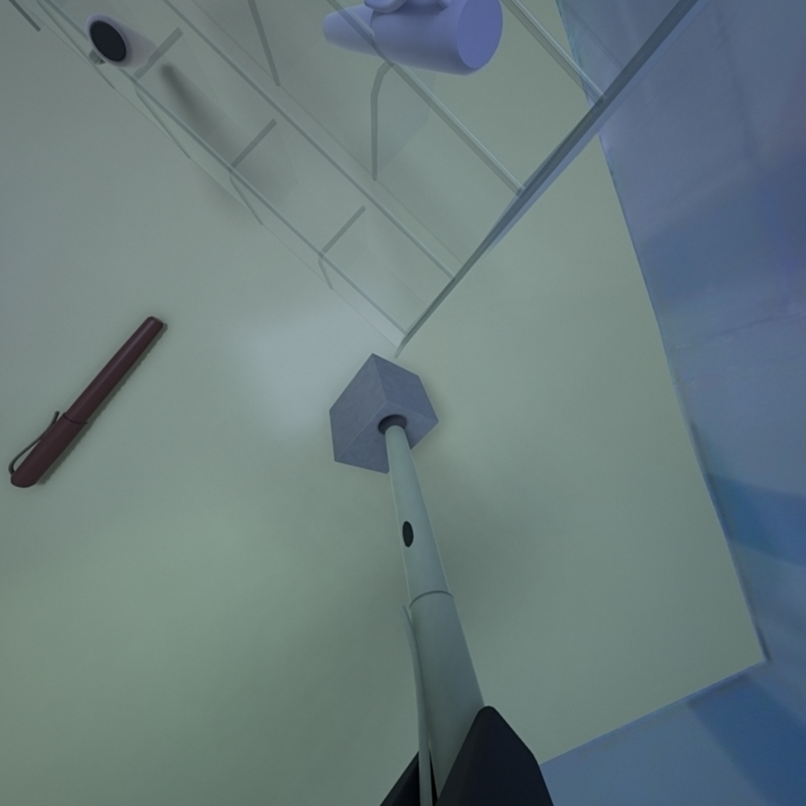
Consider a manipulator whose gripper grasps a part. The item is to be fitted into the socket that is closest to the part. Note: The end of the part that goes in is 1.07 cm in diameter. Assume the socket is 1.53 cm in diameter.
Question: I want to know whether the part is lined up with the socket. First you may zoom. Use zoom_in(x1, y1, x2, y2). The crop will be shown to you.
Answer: zoom_in(330, 410, 430, 510)
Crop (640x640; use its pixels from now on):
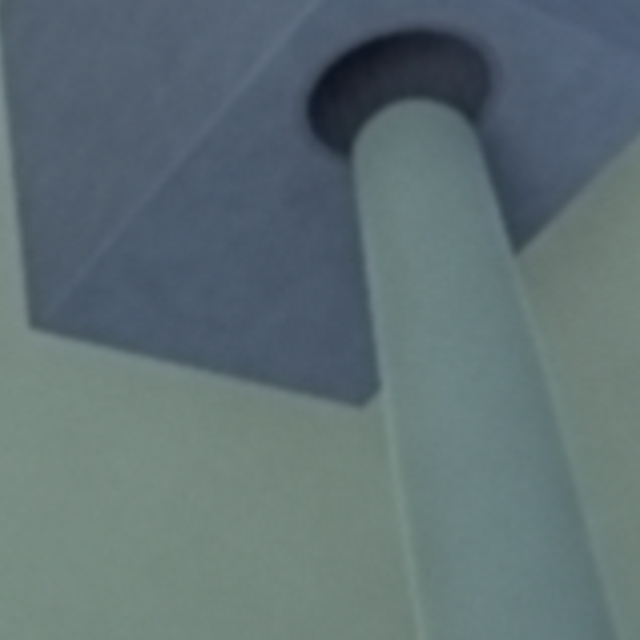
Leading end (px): (412, 137)
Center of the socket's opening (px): (399, 97)
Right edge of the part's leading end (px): (468, 122)
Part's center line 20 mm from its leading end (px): (446, 300)
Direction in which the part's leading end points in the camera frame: [-0.15, -0.51, 0.85]
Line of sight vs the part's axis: 37°
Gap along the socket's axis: 2.7 mm
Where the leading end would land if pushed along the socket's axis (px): (404, 113)
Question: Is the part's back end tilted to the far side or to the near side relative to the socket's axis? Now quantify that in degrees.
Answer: 13° to the near side
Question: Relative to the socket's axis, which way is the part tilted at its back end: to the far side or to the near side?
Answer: Near side
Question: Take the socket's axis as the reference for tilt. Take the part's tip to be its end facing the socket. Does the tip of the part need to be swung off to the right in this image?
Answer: No.
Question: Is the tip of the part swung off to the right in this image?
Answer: Yes.
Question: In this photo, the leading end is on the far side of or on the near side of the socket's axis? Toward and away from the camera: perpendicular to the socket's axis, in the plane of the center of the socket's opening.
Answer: Far side
